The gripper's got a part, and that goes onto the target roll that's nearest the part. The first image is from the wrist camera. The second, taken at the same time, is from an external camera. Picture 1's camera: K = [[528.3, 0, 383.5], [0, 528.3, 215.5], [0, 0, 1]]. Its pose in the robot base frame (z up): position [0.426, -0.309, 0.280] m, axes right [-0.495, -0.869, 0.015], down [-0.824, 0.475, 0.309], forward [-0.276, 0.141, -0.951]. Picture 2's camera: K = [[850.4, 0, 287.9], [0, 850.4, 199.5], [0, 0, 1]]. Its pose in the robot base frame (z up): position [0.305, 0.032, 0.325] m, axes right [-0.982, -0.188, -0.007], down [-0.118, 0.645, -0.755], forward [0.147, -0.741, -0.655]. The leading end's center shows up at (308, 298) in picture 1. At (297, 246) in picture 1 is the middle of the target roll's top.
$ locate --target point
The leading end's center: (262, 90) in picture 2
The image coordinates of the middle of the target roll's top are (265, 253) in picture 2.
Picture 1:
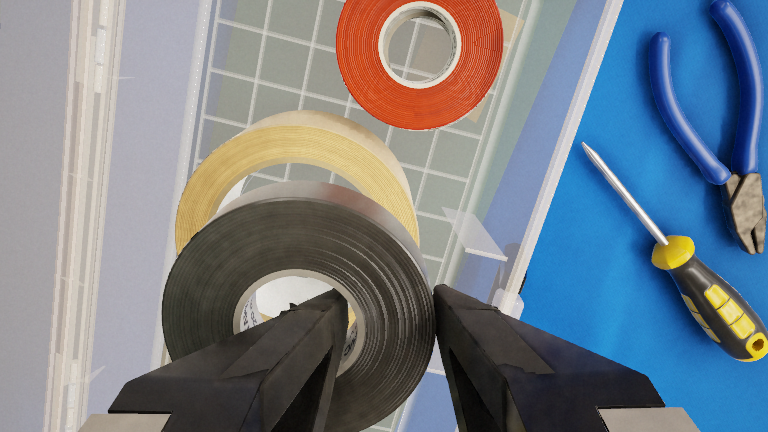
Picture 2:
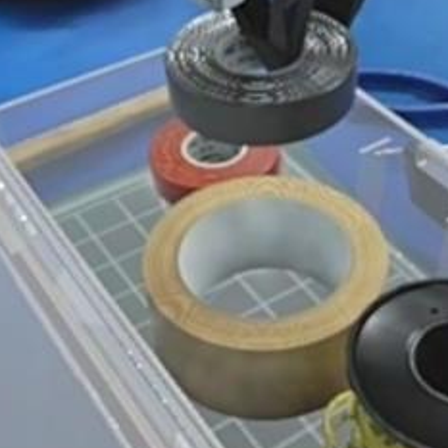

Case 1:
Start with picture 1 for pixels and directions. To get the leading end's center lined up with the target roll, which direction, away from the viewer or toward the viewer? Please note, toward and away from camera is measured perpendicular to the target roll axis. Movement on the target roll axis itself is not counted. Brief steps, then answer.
Picture 1: leading end at (308, 298), target roll at (297, 246)
Picture 2: leading end at (262, 90), target roll at (265, 253)
Let g be the gap along the axis, d the offset away from picture 1's camera, and s the offset to the right in picture 1
s ≈ 9.7 mm
In picture 1 it looks 14.2 mm out along the axis: 0.39 g + 0.92 d - 0.05 s = 14.2
In picture 2 it looks 66.3 mm out along the axis: 0.71 g - 0.62 d + 0.32 s = 66.3
Solving: g = 75.1 mm, d = -15.9 mm
Answer: away
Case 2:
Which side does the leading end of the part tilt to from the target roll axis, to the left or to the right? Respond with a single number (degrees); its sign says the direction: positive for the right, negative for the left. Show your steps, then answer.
Leading end at (308, 298)
10 mm back along its center line: (303, 314)
If it were straight, that would be at (304, 314)
The difference has a component of 0.4 px to the left
At about 3.41 px/mm, that's 0.4 / 3.41 = 0.1 mm
Its back end leans asin(0.1 / 10) = 1° that way, so its leading end points to the right
Answer: +1
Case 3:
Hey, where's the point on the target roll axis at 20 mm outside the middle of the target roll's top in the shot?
(291, 263)
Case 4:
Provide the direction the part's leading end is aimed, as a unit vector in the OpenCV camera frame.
[0.00, -0.30, 0.95]
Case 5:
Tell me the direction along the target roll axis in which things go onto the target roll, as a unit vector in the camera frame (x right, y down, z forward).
[-0.01, -0.31, 0.95]
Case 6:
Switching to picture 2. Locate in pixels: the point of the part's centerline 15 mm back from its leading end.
(261, 59)
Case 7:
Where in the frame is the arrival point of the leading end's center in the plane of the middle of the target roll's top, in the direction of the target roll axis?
(267, 225)
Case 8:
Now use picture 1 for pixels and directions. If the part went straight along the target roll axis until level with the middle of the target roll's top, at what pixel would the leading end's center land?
(328, 222)
